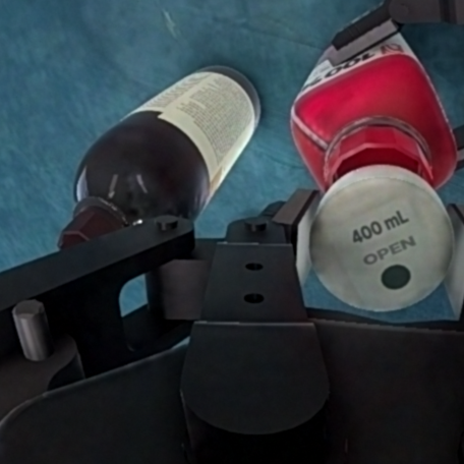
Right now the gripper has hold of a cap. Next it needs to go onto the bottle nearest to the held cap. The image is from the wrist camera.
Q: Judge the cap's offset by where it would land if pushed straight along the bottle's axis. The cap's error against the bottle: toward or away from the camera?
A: Away

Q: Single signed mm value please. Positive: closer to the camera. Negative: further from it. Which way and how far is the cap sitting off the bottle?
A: -8.5

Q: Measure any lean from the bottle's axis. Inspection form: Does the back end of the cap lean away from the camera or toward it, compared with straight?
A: The back end leans 15° toward the camera.
